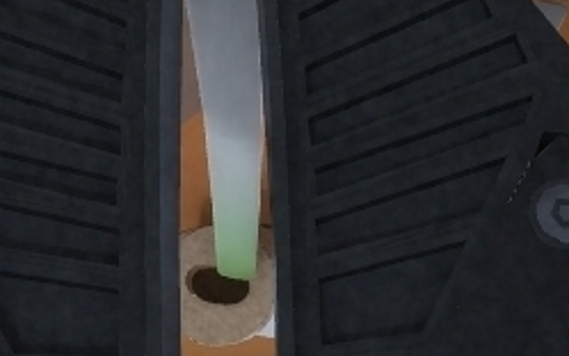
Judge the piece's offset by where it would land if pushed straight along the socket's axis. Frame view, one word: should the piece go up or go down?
down
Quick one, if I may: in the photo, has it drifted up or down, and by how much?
Up, 2.5 mm
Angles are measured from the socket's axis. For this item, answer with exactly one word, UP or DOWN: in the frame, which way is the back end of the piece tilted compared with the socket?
UP
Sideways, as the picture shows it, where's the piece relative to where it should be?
Too far right
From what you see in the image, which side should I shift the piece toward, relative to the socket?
The left
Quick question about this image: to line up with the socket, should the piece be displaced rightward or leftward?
It should be displaced leftward.
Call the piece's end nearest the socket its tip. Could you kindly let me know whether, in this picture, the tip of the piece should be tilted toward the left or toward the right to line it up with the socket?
The tip should be tilted toward the right.
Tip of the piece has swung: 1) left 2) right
1
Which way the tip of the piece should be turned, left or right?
It should be turned to the right.
